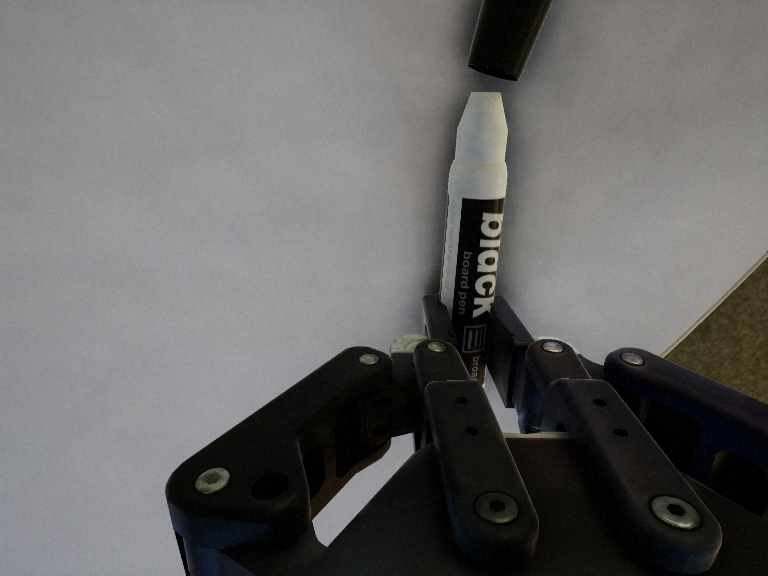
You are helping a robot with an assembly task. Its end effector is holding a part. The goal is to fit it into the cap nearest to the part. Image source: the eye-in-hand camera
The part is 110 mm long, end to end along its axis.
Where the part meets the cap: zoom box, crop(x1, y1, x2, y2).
crop(360, 20, 600, 260)
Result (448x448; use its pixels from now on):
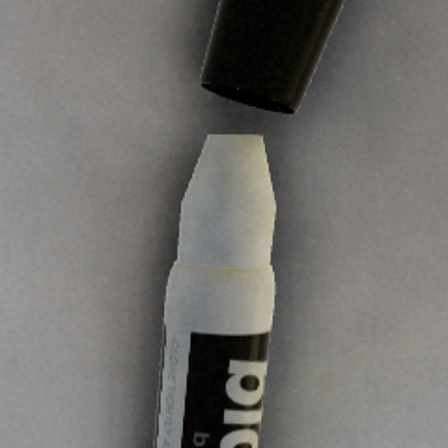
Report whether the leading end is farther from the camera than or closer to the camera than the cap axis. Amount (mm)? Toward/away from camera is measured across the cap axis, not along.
0 mm
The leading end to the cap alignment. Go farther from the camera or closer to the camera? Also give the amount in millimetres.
0 mm
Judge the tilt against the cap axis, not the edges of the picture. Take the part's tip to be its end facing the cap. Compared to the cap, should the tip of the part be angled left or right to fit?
Right.
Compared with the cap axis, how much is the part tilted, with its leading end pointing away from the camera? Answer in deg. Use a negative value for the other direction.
-3
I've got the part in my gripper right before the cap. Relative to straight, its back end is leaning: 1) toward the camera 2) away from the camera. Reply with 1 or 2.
2
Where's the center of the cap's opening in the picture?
[248, 96]
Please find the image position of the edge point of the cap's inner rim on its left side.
[200, 82]
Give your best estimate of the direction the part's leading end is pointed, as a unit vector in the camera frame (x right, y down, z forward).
[0.03, -0.93, -0.36]
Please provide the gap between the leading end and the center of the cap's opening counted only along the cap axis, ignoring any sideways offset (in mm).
6 mm
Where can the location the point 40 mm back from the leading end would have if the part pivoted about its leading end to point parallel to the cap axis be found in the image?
[150, 385]
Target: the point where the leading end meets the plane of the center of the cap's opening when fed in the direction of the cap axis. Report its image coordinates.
[248, 96]
